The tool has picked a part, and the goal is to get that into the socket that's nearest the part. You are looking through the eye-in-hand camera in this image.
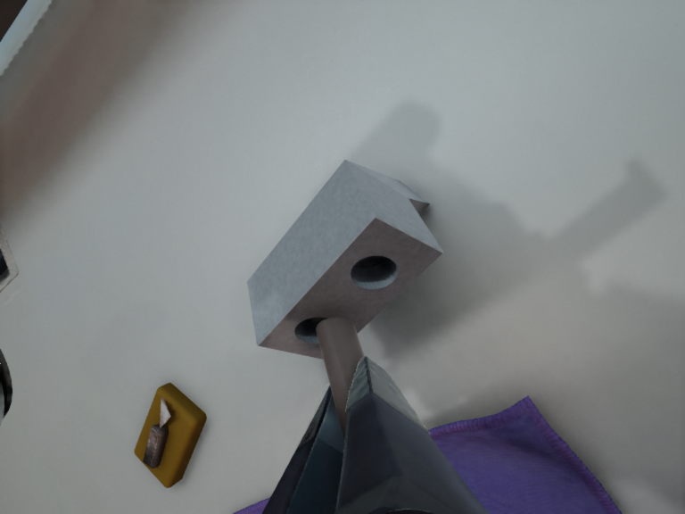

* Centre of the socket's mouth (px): (317, 330)
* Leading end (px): (335, 328)
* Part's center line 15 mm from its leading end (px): (346, 363)
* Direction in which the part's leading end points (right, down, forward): [-0.25, -0.67, 0.69]
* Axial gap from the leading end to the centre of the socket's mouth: 6 mm
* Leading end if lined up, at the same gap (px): (321, 343)
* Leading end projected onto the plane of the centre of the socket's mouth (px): (331, 315)

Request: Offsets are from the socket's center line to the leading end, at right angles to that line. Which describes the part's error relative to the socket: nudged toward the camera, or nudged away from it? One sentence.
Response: It's nudged toward the camera.

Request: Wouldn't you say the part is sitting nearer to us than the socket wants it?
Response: Yes

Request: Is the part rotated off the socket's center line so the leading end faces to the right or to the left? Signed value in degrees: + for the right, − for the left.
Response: 1
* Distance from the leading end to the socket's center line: 10 mm
